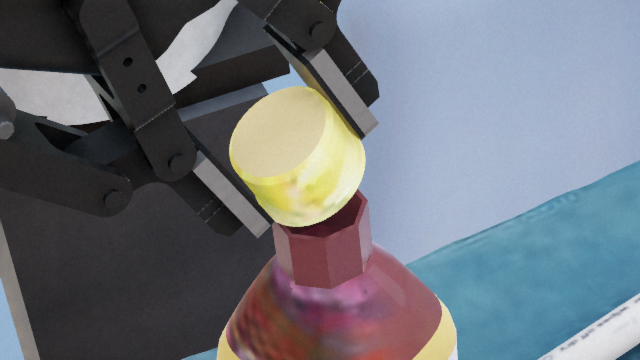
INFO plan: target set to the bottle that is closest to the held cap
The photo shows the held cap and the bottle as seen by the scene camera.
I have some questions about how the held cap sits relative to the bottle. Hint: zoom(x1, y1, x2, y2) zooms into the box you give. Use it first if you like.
zoom(180, 80, 390, 290)
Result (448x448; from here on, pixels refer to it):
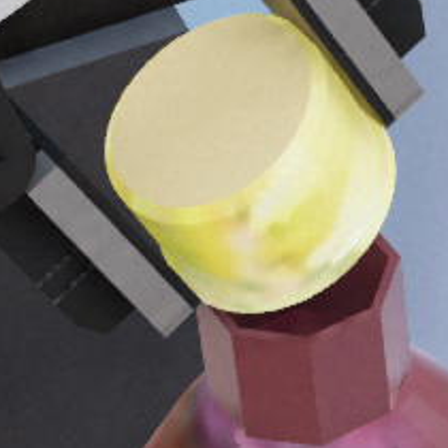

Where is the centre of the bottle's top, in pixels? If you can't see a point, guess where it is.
(295, 271)

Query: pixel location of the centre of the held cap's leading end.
(281, 203)

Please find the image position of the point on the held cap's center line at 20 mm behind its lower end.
(216, 124)

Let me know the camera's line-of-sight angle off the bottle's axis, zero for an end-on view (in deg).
46 degrees

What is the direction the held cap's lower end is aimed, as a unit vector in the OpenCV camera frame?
[0.41, 0.50, 0.77]

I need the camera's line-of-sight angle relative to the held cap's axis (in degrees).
40 degrees

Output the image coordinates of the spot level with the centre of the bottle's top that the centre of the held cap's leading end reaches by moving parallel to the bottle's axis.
(289, 272)

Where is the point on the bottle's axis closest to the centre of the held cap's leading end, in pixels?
(287, 202)

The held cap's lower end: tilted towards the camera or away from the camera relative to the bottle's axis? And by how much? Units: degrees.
away, 12 degrees

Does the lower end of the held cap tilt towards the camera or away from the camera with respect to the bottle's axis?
away

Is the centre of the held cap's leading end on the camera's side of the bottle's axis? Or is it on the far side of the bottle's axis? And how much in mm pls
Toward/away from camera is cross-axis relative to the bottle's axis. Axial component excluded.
camera's side, 0.1 mm

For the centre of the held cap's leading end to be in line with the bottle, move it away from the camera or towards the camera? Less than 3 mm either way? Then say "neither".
neither

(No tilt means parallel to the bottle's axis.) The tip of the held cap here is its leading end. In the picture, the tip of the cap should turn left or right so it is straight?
left

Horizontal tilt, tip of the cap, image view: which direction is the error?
Right

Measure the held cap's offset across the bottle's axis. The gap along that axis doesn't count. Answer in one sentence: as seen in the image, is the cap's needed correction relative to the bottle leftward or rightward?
Its needed correction is rightward.

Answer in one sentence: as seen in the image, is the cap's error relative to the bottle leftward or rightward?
Its error is leftward.
